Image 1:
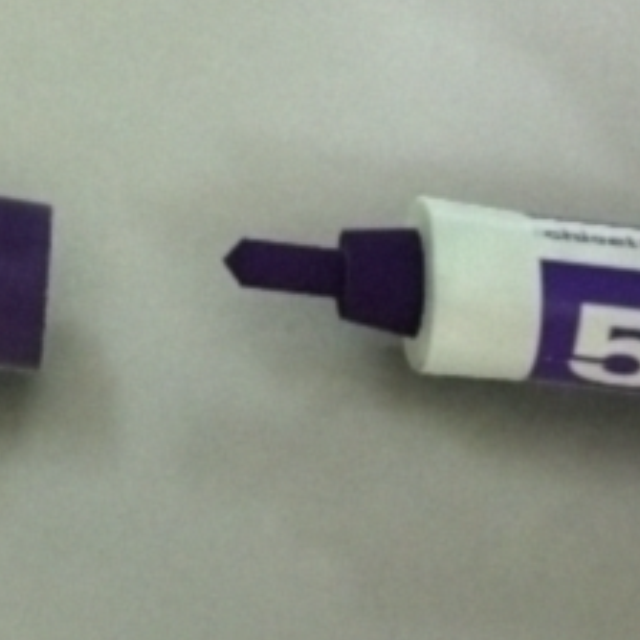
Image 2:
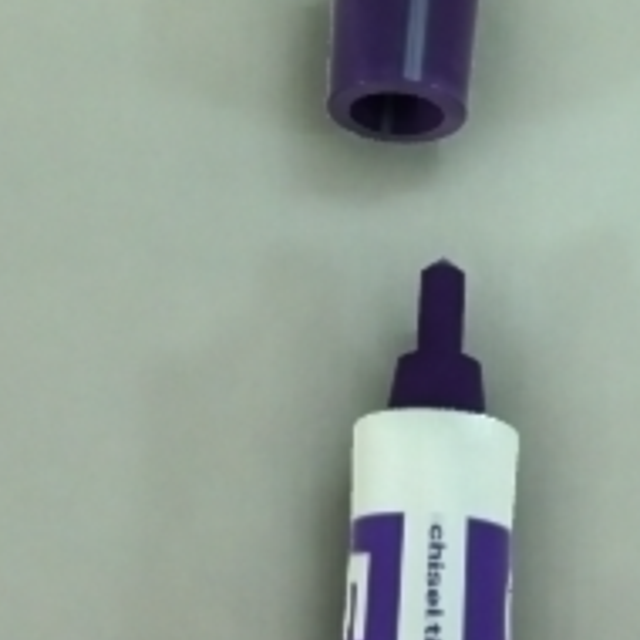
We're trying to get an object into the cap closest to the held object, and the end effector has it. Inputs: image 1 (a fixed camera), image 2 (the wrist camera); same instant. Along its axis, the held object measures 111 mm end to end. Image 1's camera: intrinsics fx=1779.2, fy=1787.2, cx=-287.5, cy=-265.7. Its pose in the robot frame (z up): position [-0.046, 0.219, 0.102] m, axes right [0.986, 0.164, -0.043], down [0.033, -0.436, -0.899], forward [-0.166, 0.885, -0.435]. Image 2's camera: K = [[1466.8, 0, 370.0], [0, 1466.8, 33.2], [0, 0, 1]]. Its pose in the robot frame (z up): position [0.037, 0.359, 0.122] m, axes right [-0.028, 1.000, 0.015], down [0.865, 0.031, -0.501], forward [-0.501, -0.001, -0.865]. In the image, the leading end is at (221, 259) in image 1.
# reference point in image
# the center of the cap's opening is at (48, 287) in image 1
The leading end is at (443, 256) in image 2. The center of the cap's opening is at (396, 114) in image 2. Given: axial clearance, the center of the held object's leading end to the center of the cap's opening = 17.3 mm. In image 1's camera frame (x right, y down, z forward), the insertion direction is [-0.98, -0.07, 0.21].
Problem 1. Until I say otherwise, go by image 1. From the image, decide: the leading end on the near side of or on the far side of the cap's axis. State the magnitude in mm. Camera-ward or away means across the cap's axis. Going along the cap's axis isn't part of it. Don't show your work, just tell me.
4.3 mm to the far side

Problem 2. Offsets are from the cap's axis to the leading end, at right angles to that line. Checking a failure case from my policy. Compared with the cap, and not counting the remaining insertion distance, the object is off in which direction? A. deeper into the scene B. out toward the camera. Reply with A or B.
A

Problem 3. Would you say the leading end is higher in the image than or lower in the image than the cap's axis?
Higher
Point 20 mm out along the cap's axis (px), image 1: (250, 314)
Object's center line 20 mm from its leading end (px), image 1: (424, 283)
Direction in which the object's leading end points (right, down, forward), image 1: [-0.98, -0.07, 0.19]
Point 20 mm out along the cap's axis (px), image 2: (382, 277)
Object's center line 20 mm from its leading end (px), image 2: (435, 438)
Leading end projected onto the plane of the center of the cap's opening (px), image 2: (452, 115)
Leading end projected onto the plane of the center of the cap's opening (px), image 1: (51, 238)
